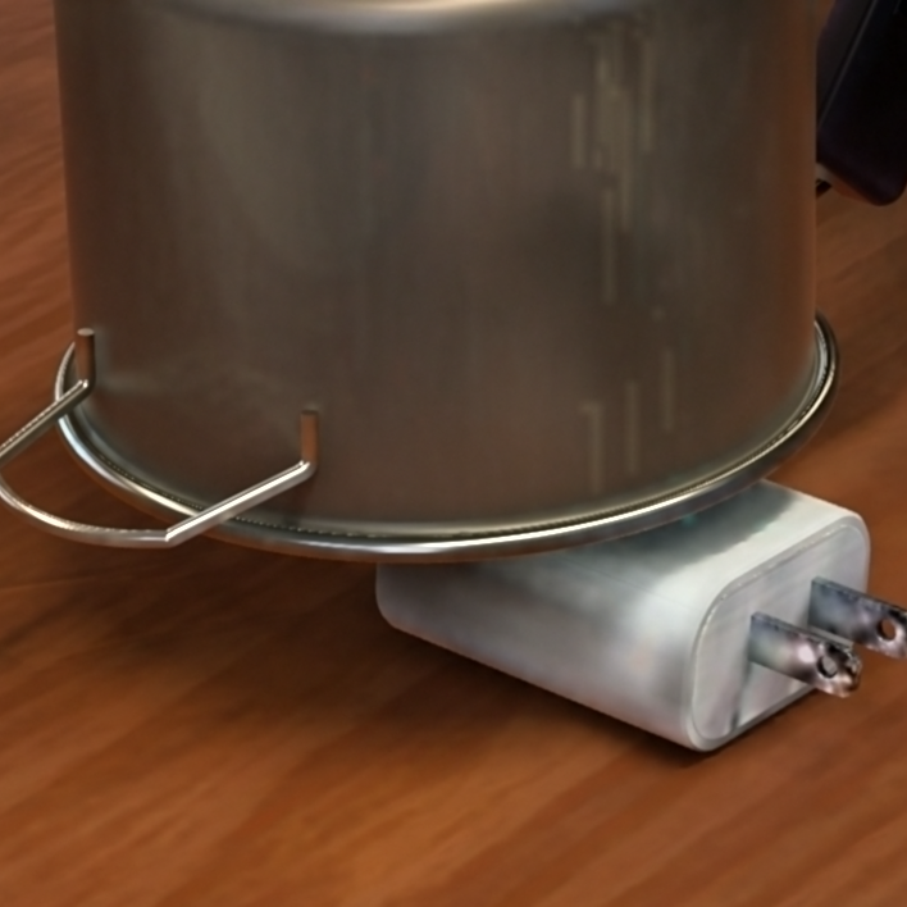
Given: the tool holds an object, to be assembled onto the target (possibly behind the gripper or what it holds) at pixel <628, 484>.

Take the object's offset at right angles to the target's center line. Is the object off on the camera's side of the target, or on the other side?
the other side

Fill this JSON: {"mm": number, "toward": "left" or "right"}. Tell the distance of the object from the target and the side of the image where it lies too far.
{"mm": 23.0, "toward": "left"}

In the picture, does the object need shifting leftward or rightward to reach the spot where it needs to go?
It needs shifting rightward.

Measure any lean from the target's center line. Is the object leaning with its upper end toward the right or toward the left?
Its upper end is leaning toward the left.

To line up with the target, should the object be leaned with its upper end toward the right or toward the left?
Its upper end should be leaned toward the right.

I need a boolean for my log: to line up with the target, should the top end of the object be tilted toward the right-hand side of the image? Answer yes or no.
yes
